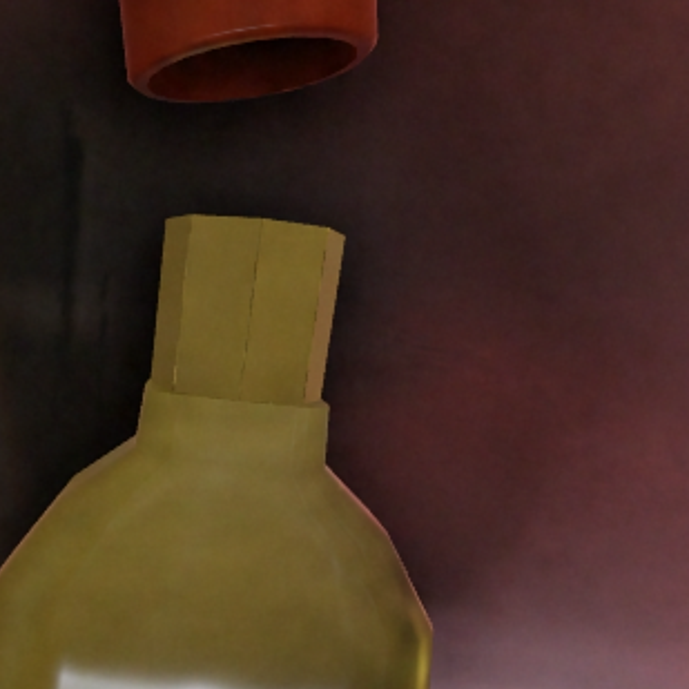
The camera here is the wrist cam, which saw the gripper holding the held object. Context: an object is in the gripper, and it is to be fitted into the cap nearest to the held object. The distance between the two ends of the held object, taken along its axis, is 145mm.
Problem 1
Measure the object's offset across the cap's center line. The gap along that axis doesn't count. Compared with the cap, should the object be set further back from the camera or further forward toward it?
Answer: Further forward
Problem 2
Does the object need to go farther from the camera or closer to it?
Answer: Closer to the camera, by 1.5 mm.
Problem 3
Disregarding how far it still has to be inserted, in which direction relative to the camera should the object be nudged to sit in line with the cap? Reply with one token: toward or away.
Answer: toward
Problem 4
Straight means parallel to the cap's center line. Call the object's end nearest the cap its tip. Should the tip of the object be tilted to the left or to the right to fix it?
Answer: The tip should be tilted to the left.
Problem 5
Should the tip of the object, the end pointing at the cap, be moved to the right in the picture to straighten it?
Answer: No
